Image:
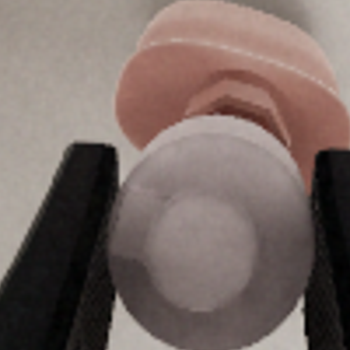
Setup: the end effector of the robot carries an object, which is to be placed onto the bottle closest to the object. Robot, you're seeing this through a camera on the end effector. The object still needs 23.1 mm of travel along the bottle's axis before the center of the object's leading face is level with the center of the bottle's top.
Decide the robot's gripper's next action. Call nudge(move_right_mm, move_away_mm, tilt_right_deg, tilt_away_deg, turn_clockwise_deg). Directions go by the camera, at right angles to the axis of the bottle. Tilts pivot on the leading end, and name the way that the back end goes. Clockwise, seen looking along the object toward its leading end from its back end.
nudge(1.7, -0.3, 0, 4, 0)
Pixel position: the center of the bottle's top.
(231, 156)
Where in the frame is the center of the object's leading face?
(215, 208)
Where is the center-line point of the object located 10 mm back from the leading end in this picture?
(211, 232)
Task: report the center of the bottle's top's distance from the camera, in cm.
14.1 cm
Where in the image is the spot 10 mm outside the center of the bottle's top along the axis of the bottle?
(229, 176)
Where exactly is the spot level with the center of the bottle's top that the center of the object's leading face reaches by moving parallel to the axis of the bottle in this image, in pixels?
(221, 156)
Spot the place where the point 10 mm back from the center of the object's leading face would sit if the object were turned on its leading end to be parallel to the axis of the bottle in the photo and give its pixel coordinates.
(211, 238)
